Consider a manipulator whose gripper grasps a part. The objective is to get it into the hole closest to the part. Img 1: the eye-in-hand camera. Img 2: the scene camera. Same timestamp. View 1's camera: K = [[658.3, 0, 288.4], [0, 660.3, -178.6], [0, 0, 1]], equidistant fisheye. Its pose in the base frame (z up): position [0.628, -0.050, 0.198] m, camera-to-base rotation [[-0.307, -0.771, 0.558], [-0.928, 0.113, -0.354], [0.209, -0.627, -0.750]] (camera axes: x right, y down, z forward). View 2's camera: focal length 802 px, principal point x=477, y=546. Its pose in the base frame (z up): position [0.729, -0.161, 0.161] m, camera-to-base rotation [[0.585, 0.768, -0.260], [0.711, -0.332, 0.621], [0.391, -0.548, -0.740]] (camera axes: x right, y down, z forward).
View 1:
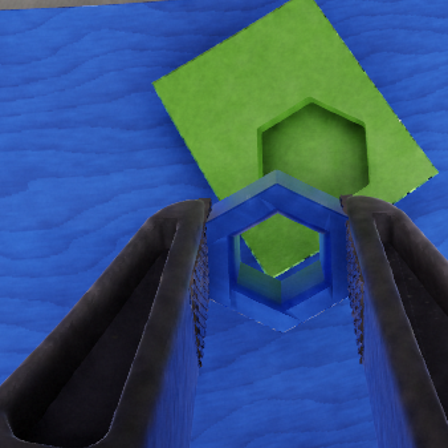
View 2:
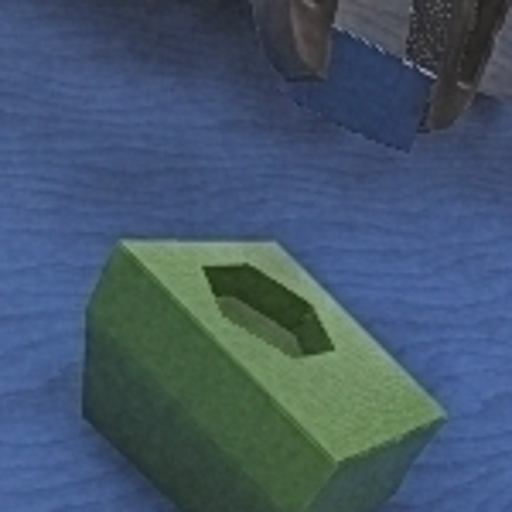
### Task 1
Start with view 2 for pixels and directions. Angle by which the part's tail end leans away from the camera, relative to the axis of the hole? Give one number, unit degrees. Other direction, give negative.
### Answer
8.9

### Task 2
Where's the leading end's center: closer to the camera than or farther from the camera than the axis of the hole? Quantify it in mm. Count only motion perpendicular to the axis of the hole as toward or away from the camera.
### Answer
farther, 15.4 mm

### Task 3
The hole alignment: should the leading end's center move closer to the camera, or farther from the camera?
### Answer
closer

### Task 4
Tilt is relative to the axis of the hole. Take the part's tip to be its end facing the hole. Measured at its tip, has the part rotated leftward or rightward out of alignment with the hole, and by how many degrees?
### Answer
Rightward, 12.4°
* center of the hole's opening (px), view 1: x=312, y=156
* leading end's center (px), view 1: x=279, y=238
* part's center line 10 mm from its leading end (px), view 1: x=279, y=257
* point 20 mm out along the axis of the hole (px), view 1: x=304, y=146
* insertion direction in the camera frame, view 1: [0.10, 0.56, 0.82]
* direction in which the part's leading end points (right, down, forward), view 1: [-0.02, 0.35, 0.94]
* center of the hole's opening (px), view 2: x=270, y=309
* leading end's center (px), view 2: x=344, y=121
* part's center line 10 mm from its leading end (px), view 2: x=365, y=56
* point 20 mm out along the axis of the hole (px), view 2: x=330, y=211
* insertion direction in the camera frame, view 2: [-0.60, 0.62, 0.50]
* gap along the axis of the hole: 28.5 mm
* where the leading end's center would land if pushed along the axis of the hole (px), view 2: x=264, y=261
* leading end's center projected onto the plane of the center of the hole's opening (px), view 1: x=295, y=233
